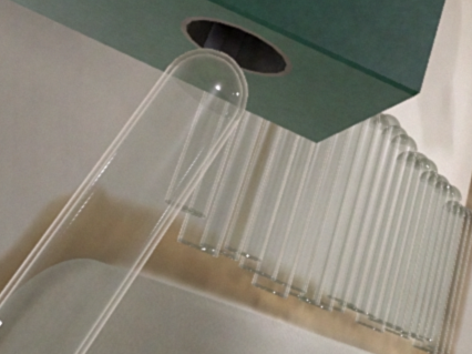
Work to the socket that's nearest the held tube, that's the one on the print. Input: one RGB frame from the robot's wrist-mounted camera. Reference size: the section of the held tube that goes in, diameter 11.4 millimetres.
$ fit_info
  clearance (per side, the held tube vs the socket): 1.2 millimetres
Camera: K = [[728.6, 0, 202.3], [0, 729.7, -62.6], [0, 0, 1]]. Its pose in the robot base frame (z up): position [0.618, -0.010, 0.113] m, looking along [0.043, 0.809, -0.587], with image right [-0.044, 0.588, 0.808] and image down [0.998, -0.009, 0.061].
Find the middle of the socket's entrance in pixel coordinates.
(235, 47)
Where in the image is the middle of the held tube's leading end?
(228, 58)
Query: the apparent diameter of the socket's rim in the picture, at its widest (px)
108
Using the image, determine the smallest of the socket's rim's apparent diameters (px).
36
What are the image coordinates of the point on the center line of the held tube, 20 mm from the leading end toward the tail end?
(137, 188)
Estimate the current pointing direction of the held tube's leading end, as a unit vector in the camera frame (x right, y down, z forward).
[0.57, -0.72, 0.41]
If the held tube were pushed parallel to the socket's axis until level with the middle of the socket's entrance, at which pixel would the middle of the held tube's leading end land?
(229, 54)
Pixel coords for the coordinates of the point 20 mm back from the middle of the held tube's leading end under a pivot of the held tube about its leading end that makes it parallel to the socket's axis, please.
(167, 205)
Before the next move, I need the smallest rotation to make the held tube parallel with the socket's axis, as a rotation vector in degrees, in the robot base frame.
[-6, -8, 7]
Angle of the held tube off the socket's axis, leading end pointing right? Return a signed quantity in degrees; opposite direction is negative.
12.0
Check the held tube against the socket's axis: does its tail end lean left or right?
left
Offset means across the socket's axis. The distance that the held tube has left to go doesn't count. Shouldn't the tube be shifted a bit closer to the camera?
Yes
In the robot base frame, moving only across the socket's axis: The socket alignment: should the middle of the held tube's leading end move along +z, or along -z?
+z
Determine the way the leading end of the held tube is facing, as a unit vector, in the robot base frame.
[-0.72, 0.67, 0.17]
